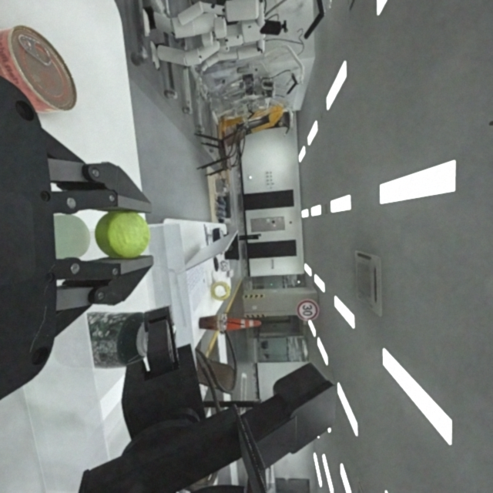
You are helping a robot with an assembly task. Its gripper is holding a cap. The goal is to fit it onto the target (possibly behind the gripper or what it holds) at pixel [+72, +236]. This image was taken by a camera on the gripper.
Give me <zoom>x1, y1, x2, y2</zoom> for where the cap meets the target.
<zoom>0, 180, 170, 350</zoom>
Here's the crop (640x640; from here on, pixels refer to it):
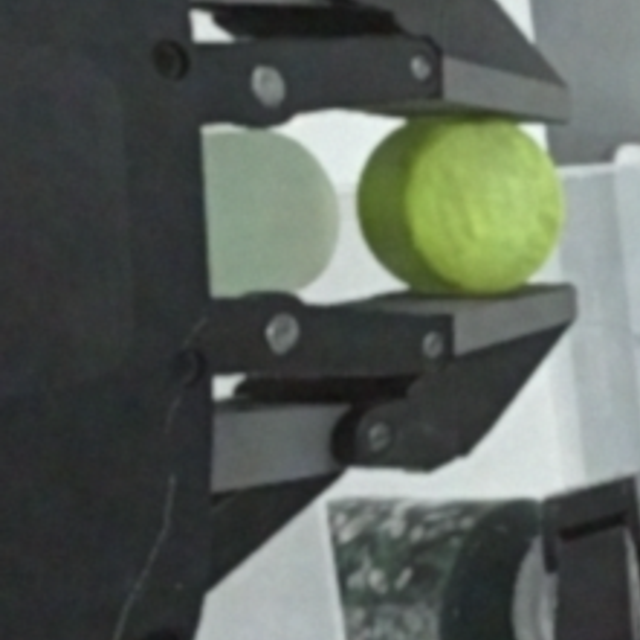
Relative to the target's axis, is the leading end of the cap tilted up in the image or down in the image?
up
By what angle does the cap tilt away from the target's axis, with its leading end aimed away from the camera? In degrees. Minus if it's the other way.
22
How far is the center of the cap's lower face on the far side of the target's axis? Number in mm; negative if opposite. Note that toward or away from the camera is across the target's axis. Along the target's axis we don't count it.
15.5
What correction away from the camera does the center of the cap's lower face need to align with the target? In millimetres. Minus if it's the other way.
-15.5
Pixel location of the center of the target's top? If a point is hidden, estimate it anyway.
(274, 212)
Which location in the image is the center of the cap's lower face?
(449, 205)
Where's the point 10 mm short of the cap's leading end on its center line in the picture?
(487, 205)
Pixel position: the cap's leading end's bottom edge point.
(459, 294)
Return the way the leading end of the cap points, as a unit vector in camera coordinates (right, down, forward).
[-0.89, -0.01, 0.45]
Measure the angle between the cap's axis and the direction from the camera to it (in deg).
33°
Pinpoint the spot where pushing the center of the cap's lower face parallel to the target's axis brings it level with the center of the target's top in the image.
(351, 213)
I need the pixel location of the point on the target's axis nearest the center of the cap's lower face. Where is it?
(383, 204)
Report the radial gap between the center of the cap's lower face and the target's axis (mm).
15.5 mm
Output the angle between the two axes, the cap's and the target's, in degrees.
22°
